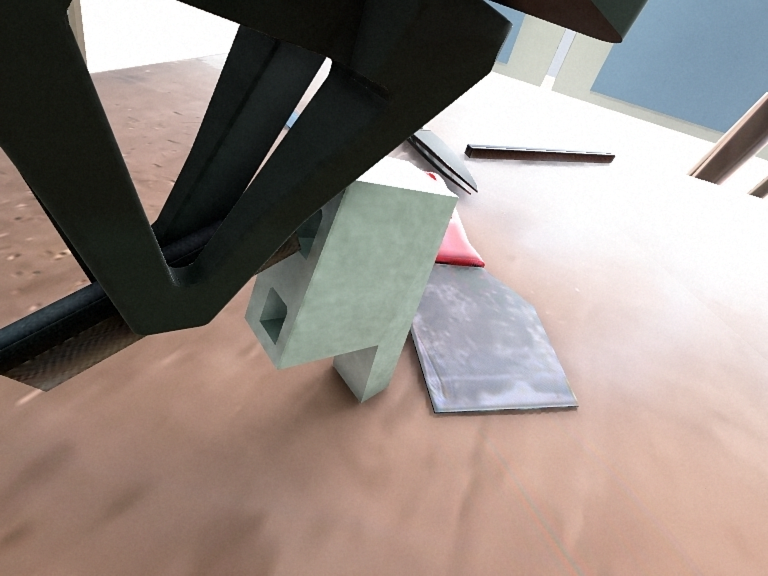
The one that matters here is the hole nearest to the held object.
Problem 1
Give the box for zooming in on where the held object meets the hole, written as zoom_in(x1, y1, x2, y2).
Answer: zoom_in(250, 170, 380, 300)
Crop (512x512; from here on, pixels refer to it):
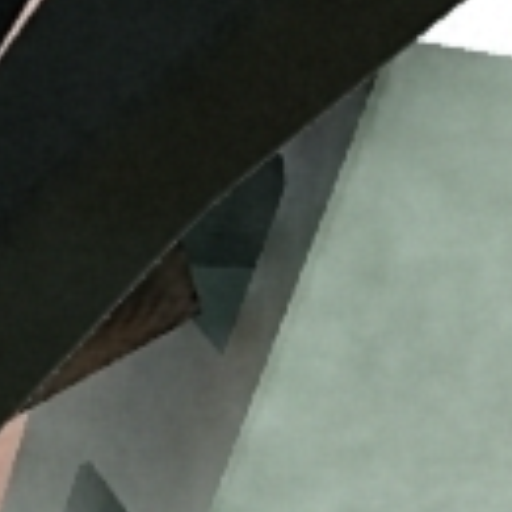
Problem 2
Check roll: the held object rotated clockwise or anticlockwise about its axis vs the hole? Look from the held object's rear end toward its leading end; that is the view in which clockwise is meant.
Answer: clockwise
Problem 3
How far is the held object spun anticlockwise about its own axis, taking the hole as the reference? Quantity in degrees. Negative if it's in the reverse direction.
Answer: -9
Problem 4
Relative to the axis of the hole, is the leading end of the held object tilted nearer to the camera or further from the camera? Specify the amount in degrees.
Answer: nearer, 19°
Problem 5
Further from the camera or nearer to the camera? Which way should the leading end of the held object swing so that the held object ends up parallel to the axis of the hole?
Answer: further
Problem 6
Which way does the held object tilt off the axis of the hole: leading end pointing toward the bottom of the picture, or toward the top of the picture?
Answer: up
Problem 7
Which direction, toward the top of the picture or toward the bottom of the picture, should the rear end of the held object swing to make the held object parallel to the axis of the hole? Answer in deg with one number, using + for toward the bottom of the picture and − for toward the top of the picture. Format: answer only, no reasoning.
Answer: -30
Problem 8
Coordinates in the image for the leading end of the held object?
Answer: [145, 201]
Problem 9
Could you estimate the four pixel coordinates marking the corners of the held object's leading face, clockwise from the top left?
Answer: [83, 80], [165, 183], [202, 313], [128, 216]
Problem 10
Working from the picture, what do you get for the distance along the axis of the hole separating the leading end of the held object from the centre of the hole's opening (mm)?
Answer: 4 mm
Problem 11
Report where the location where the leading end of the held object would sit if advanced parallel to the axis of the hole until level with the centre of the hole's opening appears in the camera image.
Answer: [202, 204]
